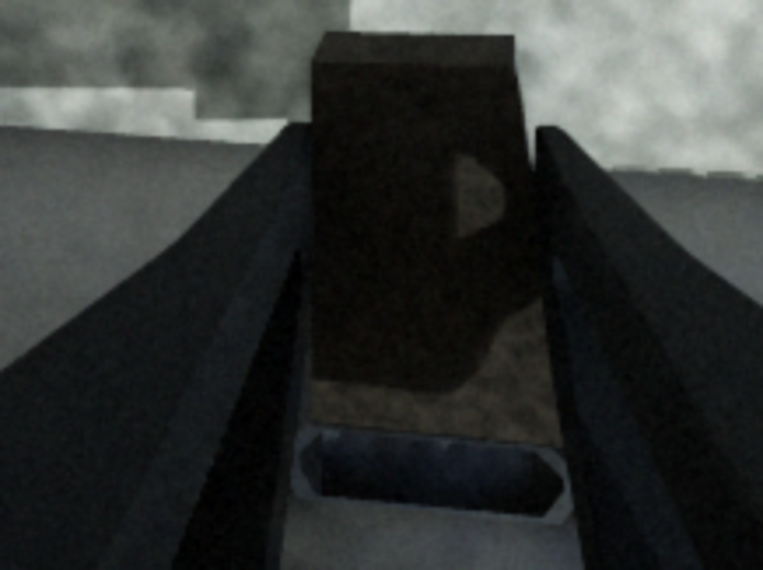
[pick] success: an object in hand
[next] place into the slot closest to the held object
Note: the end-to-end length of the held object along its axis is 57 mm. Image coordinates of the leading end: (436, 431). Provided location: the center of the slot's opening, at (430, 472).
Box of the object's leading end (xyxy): [313, 413, 565, 449]
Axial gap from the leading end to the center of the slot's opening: 8 mm
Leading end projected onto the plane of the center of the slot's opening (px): (433, 467)
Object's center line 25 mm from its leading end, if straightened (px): (448, 298)
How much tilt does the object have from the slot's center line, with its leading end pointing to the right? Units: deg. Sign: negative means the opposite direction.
6.4
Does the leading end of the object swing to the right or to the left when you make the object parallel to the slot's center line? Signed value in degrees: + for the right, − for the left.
-6.4
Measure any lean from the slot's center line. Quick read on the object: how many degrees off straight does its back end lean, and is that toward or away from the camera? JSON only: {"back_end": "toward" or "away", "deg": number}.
{"back_end": "away", "deg": 8.8}
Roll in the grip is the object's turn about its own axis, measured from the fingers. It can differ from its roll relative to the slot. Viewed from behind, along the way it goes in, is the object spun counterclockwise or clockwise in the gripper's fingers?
clockwise
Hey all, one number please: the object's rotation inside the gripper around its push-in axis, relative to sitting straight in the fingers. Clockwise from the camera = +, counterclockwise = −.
5.9°
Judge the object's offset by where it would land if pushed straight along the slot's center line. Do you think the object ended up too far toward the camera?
No
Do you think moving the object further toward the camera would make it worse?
No
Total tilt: 10.9 deg
